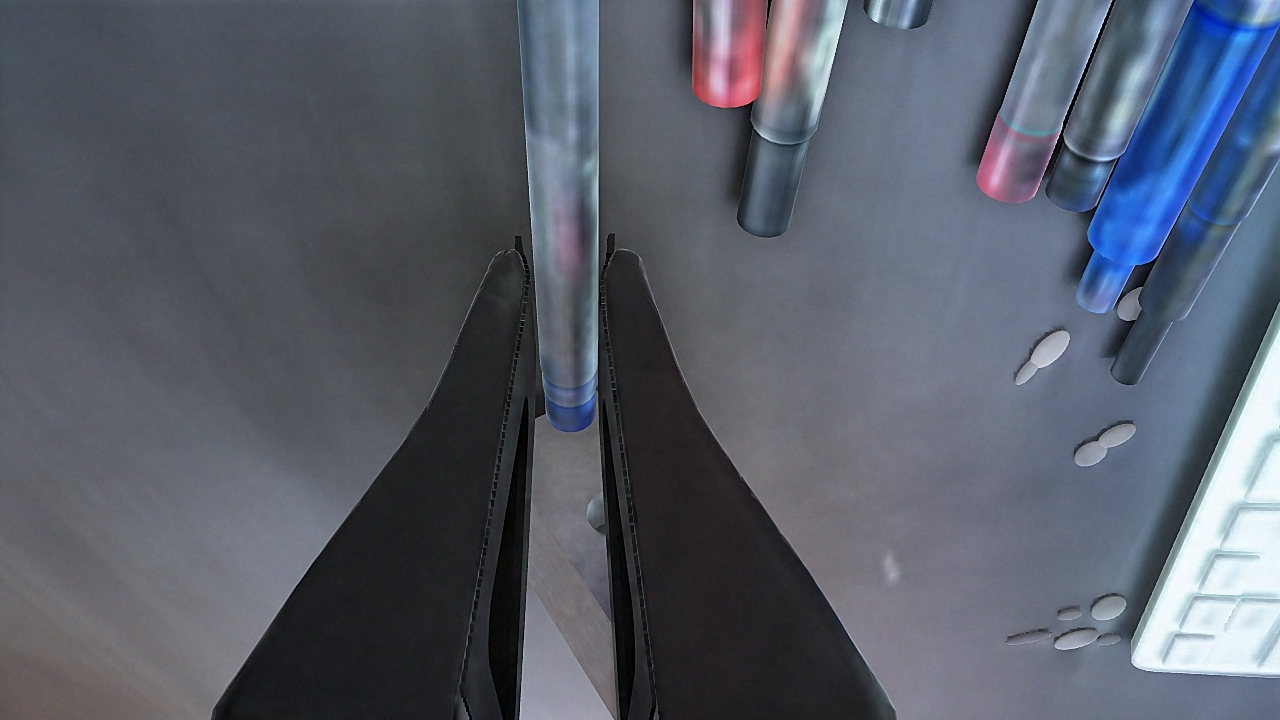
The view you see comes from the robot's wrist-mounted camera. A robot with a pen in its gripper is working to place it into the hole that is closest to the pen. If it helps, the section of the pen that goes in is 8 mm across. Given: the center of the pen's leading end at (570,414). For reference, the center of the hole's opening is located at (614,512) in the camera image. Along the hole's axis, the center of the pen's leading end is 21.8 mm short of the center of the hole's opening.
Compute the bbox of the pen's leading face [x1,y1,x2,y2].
[546, 395, 595, 434]
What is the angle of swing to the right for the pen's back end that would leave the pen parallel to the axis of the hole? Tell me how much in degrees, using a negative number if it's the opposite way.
0
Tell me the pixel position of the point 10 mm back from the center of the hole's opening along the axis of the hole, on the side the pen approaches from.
(615,478)
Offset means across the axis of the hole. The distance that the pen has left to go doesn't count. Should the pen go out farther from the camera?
No
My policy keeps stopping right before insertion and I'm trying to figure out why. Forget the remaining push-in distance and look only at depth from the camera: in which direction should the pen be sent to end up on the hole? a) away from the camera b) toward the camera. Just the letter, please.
b
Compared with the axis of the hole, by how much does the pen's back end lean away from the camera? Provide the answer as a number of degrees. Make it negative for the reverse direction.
0
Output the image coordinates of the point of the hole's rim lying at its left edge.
(586,513)
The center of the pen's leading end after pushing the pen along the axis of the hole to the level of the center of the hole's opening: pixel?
(573,492)
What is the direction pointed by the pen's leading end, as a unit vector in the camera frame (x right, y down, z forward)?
[-0.03, 0.64, 0.77]
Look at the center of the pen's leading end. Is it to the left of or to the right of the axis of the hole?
left
